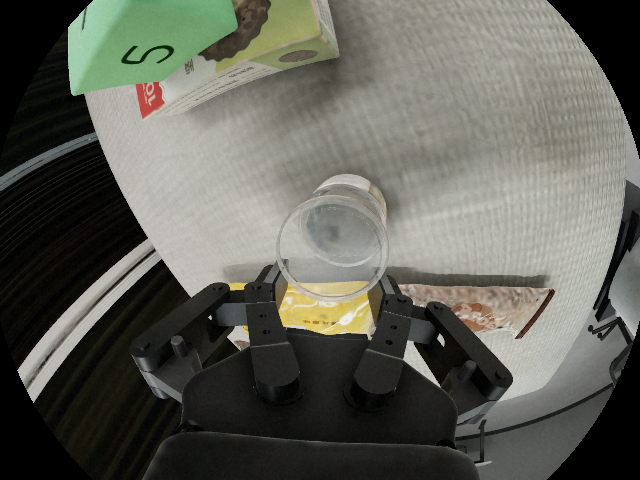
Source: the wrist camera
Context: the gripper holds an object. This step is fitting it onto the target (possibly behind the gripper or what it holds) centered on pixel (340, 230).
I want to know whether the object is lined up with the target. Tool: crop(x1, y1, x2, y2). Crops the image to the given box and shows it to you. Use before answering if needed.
crop(240, 170, 430, 360)
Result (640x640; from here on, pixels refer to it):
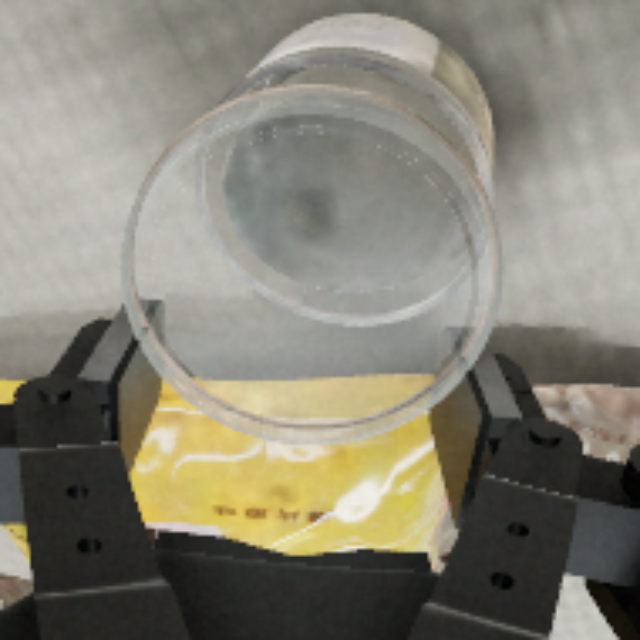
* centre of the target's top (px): (338, 204)
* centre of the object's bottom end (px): (311, 272)
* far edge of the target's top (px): (293, 315)
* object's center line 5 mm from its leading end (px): (311, 284)
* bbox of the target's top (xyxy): [192, 55, 494, 326]
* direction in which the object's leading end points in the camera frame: [0.07, -0.36, 0.93]
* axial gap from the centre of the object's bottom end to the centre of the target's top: 21.8 mm
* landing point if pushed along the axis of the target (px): (338, 208)
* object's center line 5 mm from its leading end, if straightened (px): (304, 289)
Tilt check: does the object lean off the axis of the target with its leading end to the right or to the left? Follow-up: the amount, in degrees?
8 deg left
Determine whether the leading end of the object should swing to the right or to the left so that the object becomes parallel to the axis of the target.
right
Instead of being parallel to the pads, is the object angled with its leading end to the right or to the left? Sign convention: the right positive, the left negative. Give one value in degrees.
0
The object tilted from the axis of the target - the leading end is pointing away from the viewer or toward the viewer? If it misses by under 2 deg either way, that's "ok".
away
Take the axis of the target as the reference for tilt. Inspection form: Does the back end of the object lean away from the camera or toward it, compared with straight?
The back end leans 15° toward the camera.
